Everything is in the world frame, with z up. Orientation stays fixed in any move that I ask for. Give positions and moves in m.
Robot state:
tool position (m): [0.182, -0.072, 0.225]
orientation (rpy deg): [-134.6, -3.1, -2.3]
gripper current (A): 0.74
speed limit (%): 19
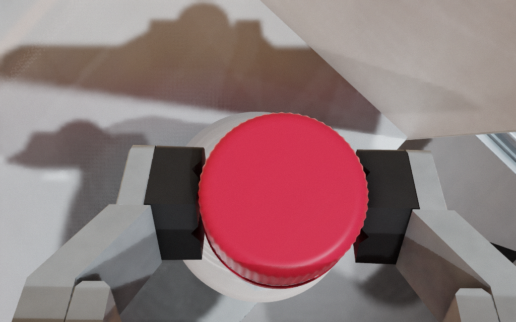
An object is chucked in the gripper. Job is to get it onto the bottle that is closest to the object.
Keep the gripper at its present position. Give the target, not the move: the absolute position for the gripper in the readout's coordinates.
[0.182, -0.072, 0.225]

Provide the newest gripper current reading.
0.74 A
